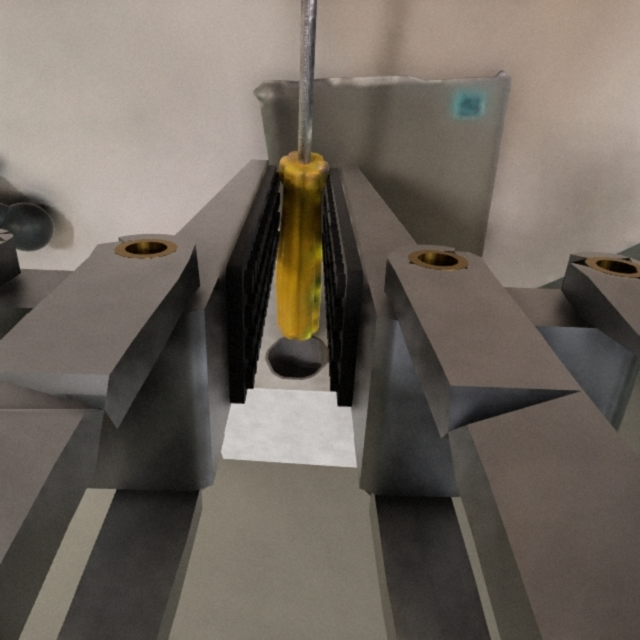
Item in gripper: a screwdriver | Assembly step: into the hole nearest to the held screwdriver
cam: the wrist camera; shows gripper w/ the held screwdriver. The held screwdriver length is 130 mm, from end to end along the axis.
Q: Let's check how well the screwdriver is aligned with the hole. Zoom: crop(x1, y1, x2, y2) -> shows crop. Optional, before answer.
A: crop(140, 180, 400, 440)
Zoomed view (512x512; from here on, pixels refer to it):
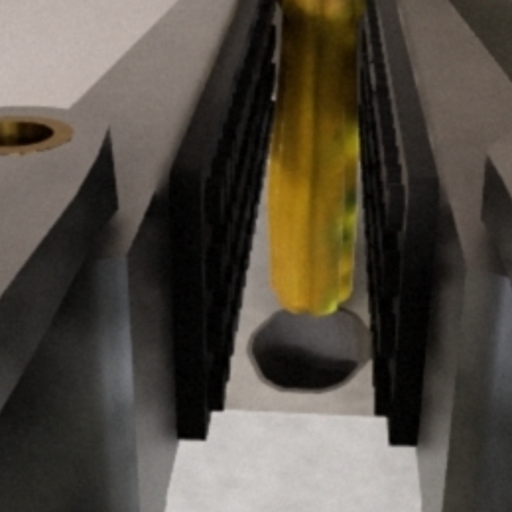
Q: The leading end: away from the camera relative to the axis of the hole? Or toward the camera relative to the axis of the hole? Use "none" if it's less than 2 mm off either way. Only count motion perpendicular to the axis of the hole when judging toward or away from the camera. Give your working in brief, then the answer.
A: Leading end at (311, 294), hole at (310, 345)
Gap along the axis ≈ 2.5 mm
Pushed straight in, it lands at (312, 305)
Its miss has a component of 39.2 px away from the camera
Scale that way ≈ 4.57 px/mm
Offset = 39.2 / 4.57 = 8.6 mm
Answer: Away
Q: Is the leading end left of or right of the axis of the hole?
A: Right
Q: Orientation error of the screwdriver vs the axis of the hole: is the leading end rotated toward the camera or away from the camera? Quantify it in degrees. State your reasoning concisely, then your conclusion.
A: Leading end at (311, 294)
30 mm back along its center line: (316, 145)
If it were straight, that would be at (290, 137)
The difference has a component of 9.4 px toward the camera
At about 4.26 px/mm, that's 9.4 / 4.26 = 2.2 mm
Its tail end leans asin(2.2 / 30) = 4° that way, so its leading end points away from the camera
Answer: Away, 4°
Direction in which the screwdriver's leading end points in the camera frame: [-0.05, 0.69, 0.72]
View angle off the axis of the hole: 44°
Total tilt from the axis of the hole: 8°
